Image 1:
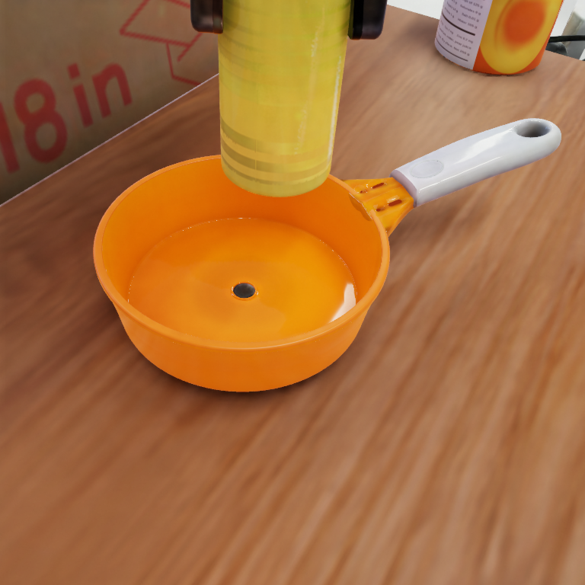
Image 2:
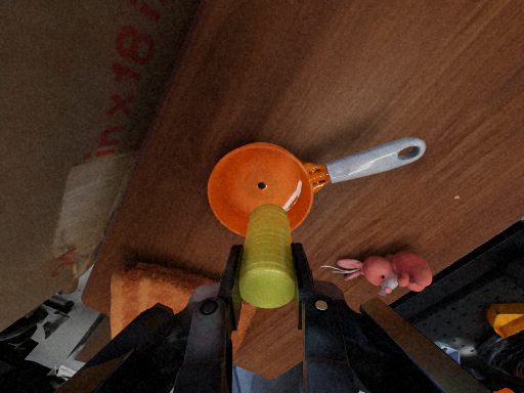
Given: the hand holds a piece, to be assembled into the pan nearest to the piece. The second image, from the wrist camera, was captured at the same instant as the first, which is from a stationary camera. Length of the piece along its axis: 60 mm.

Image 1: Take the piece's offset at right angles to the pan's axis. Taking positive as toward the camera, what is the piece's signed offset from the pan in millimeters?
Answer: +4 mm
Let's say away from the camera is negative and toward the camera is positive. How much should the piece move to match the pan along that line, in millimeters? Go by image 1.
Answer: -4 mm
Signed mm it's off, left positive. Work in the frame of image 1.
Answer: -8 mm
